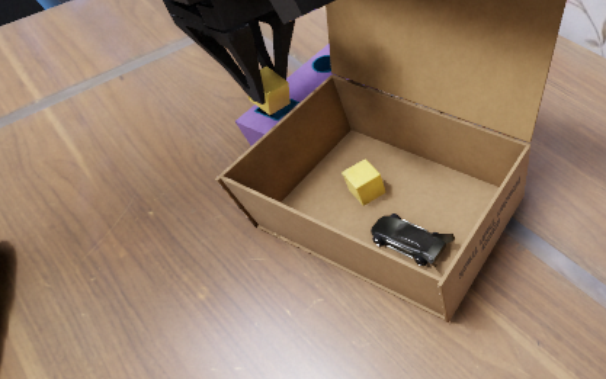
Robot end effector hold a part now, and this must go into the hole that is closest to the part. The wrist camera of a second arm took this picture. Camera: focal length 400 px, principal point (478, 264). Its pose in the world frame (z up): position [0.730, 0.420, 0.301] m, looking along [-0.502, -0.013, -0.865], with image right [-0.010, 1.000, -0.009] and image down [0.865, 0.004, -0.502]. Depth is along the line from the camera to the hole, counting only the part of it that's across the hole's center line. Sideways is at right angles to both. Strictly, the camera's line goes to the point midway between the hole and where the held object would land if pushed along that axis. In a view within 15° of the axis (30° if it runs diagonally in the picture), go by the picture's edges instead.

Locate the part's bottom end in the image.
(269, 101)

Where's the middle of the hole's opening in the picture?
(276, 106)

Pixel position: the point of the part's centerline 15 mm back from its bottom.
(268, 89)

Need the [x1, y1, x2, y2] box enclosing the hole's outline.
[255, 94, 297, 119]

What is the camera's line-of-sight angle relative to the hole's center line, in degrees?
56.1 deg

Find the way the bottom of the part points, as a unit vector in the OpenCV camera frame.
[-0.34, 0.45, 0.83]

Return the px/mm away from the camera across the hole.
0.7

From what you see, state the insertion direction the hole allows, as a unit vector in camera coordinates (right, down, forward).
[0.01, 0.50, 0.86]

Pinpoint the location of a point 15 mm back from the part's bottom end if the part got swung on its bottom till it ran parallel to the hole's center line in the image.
(262, 87)

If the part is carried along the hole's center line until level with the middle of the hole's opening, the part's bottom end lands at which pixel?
(273, 108)

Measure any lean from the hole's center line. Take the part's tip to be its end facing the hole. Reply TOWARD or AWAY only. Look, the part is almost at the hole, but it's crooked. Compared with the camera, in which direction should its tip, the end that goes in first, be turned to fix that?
TOWARD

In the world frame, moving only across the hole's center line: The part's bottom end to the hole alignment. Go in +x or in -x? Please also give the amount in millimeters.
-x, 3 mm

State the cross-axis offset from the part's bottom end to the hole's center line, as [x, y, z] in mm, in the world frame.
[-3.4, 2.1, 0.0]

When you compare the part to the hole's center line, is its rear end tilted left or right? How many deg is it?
right, 16.5 deg

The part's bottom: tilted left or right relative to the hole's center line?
left

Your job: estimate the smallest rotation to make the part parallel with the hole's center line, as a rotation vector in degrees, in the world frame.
[20, -1, 0]

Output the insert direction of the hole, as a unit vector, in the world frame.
[0.00, 0.00, -1.00]

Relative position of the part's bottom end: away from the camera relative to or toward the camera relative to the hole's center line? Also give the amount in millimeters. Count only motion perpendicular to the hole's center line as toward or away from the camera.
Hard to tell from this view: probably between 7 mm toward and 2 mm away. A closer look or another angle would help.
